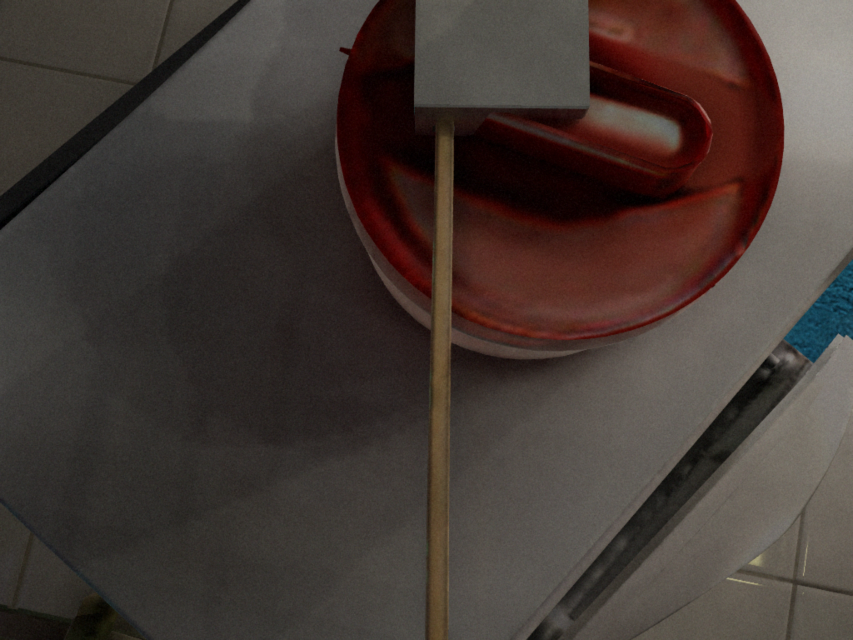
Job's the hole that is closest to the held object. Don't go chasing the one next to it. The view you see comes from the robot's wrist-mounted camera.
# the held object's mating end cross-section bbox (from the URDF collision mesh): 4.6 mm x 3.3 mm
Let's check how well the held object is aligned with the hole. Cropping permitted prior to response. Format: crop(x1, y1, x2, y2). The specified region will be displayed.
crop(340, 50, 530, 240)
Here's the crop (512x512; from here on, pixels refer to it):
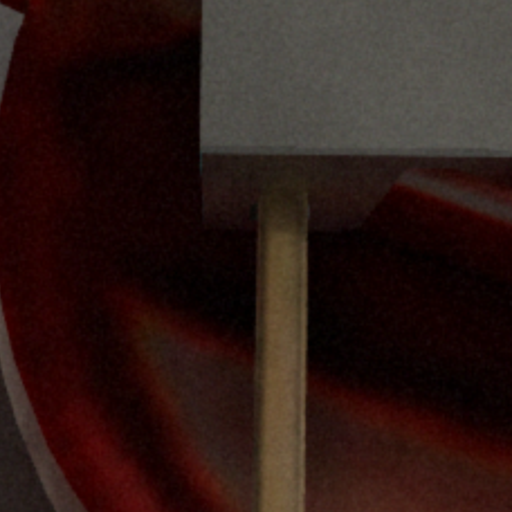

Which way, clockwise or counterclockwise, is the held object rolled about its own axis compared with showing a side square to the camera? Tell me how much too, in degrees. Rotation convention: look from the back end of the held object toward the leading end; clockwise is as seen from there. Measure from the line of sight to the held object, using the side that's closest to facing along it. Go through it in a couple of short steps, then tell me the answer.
Across its leading end, its midline runs from (260, 195) to (306, 199)
Square to the camera, that would run from (259, 197) to (306, 198)
So it's rolled about 8° clockwise
So: Clockwise, 8 degrees

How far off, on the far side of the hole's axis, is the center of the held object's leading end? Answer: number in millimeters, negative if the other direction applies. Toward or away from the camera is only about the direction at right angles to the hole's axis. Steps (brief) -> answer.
Leading end at (283, 197), hole at (279, 211)
Gap along the axis ≈ 1.2 mm
Pushed straight in, it lands at (283, 185)
Its miss has a component of 25.8 px to the near side
Scale that way ≈ 4.08 px/mm
Offset = 25.8 / 4.08 = 6.3 mm
So: -6.3

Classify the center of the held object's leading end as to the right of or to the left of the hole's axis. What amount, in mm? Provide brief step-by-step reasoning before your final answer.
Leading end at (283, 197), hole at (279, 211)
Gap along the axis ≈ 1.2 mm
Pushed straight in, it lands at (283, 185)
Its miss has a component of 3.6 px right
Scale that way ≈ 10.35 px/mm
Offset = 3.6 / 10.35 = 0.3 mm
So: Right, 0.3 mm

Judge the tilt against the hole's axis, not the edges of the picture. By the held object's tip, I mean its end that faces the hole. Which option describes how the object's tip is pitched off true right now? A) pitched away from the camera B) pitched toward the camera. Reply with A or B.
A

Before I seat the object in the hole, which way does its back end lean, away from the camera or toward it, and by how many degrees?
Toward the camera, by 8 degrees.
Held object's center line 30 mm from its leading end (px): (279, 492)
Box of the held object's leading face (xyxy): [257, 187, 308, 208]
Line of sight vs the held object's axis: 60 degrees
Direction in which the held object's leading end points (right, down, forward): [0.02, -0.96, 0.26]
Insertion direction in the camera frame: [0.01, -0.99, 0.13]
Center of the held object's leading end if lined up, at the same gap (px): (279, 223)
